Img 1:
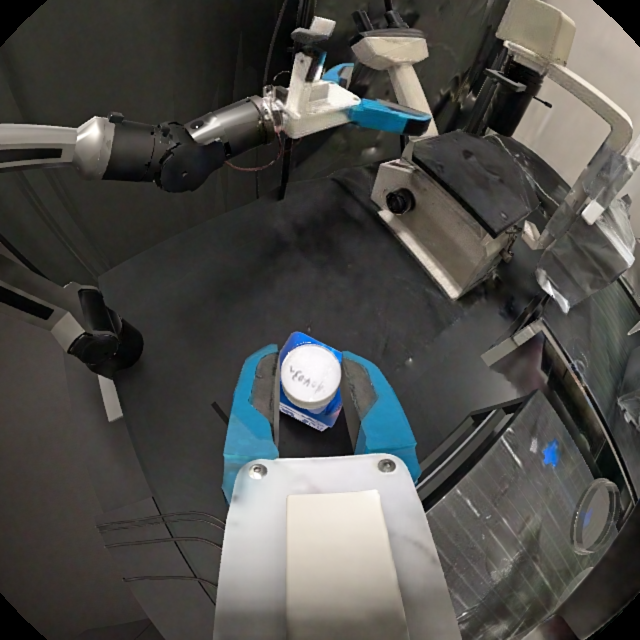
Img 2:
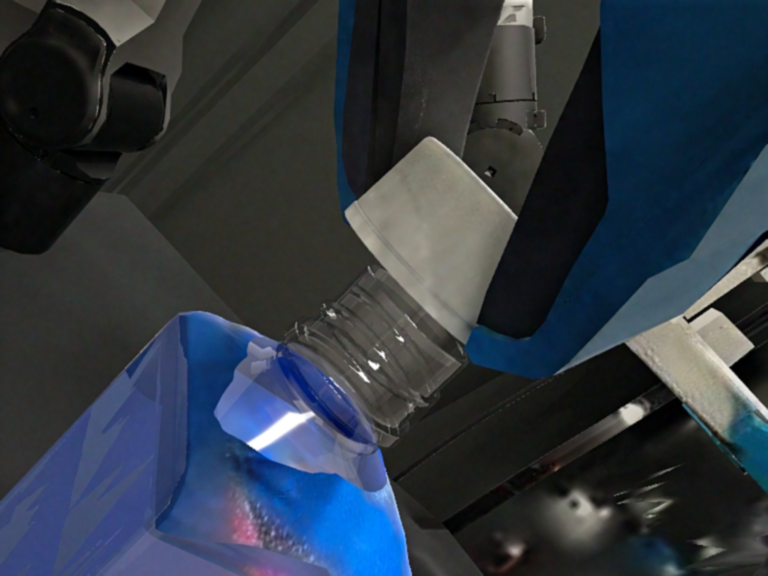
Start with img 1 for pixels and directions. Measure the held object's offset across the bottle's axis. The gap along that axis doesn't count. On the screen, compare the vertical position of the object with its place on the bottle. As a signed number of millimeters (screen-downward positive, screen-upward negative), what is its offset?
+15.5 mm
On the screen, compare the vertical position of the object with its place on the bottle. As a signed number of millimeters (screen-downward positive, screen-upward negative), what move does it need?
-15.5 mm
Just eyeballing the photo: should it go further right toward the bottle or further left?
It should go further left.
